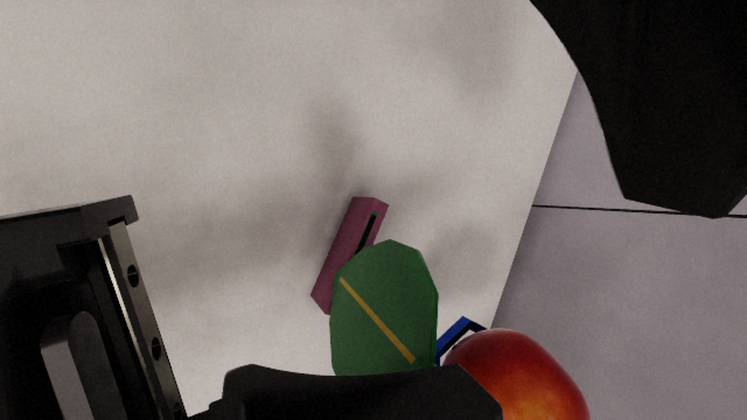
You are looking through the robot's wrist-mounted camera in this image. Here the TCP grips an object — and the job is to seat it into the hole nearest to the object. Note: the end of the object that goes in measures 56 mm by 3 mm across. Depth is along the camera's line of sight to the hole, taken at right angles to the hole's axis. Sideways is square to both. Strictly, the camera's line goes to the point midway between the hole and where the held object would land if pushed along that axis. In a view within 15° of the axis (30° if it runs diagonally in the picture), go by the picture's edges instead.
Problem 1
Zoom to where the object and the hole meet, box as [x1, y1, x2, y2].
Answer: [220, 170, 470, 420]
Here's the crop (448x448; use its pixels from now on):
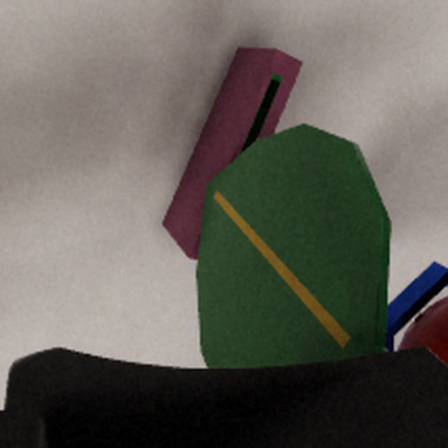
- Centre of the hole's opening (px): (249, 144)
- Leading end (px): (209, 185)
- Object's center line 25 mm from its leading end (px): (229, 207)
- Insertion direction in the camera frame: [-0.44, -0.06, 0.90]
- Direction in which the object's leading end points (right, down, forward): [-0.39, -0.13, 0.91]
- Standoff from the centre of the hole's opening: 0.3 mm
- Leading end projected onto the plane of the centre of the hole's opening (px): (209, 184)
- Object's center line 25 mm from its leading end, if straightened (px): (232, 202)
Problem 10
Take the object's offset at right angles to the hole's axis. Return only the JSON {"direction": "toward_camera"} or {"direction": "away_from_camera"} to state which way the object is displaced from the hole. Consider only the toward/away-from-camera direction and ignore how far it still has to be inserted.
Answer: {"direction": "toward_camera"}
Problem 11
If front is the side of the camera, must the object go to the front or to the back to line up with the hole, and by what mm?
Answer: To the back, 6.1 mm.
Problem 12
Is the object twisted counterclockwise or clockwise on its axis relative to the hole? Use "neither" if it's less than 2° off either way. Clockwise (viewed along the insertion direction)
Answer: neither
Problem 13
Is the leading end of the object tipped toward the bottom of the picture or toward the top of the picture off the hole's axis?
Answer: Up
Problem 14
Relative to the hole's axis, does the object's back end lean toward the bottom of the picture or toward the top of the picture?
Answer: Down
